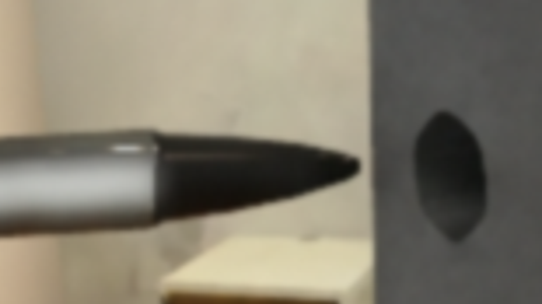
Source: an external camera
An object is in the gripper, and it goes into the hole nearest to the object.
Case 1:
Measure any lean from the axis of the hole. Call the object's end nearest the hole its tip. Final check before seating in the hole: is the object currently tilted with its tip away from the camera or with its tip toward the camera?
It is tilted with its tip 14° toward the camera.

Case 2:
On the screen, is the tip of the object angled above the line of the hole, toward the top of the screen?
No

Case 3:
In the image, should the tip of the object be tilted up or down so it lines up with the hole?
up

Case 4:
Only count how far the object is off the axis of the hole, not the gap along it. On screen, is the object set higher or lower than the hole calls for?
higher

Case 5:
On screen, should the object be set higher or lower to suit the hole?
lower
